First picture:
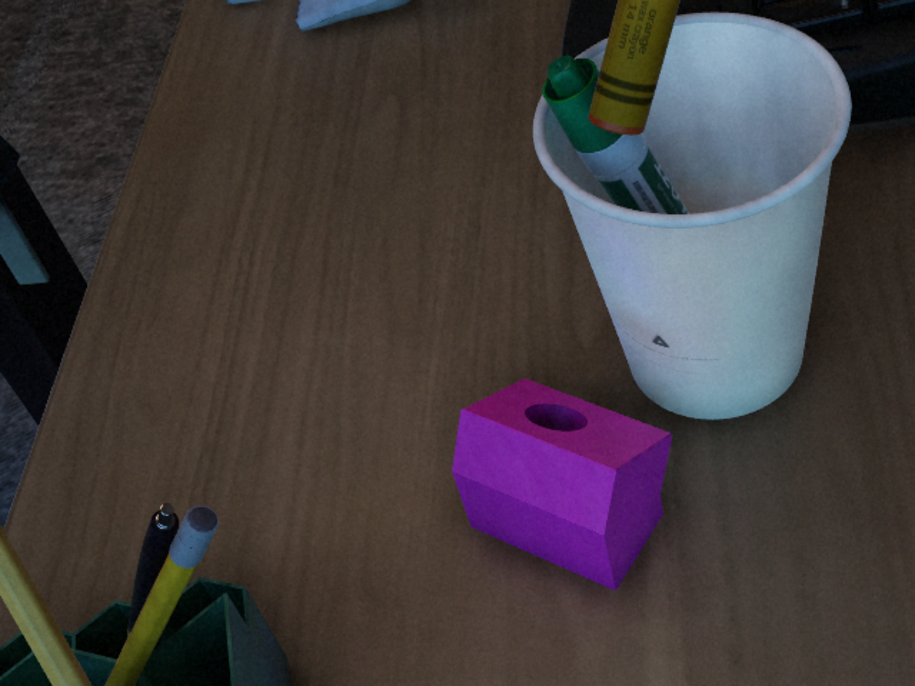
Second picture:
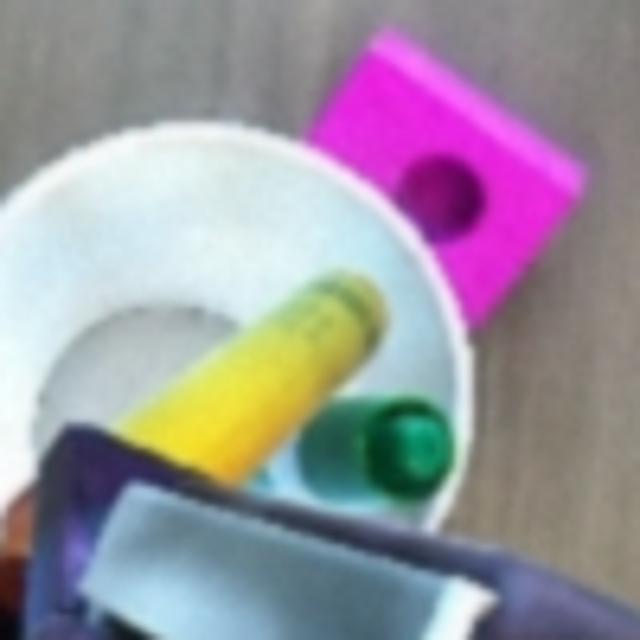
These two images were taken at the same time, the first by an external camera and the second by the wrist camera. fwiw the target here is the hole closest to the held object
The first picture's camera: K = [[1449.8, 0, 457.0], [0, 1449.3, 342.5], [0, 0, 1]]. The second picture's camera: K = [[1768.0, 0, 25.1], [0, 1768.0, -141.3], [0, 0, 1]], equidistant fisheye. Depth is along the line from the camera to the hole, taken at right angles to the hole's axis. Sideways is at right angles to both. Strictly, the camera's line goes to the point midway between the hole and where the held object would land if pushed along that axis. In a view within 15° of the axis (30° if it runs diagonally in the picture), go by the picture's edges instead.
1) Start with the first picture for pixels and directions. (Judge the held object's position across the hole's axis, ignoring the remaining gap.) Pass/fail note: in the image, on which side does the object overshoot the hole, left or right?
Right
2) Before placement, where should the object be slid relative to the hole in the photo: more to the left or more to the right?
It should be slid more to the left.
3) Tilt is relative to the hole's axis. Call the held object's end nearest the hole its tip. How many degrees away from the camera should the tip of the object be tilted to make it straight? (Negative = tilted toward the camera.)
-3°
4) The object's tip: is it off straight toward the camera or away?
Away, by 3°.
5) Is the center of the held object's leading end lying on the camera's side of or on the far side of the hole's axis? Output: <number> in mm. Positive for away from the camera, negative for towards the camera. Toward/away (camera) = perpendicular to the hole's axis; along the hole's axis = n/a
-4.2
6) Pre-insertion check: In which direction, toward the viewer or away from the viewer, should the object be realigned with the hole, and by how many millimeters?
Away from the viewer, 4.2 mm
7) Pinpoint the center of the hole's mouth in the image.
(556, 417)
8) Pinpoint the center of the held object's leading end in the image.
(615, 126)
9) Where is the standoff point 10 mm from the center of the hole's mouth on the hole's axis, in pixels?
(561, 386)
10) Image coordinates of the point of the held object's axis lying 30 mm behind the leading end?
(644, 19)
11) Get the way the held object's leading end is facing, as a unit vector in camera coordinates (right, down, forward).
[-0.21, 0.88, 0.42]
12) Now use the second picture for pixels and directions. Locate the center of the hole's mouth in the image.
(439, 199)
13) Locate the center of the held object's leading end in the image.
(341, 318)
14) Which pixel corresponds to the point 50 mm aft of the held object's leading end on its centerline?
(234, 409)
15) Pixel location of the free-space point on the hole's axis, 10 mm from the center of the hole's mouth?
(431, 212)
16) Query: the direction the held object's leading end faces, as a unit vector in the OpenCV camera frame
[0.44, 0.00, 0.90]
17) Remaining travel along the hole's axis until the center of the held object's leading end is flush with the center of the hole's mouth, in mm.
91.2 mm
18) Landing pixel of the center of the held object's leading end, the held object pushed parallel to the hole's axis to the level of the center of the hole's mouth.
(431, 178)
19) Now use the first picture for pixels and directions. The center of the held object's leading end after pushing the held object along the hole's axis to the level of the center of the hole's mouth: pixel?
(563, 424)
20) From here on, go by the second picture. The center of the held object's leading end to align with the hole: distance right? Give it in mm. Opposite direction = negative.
3.7
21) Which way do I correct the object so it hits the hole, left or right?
right
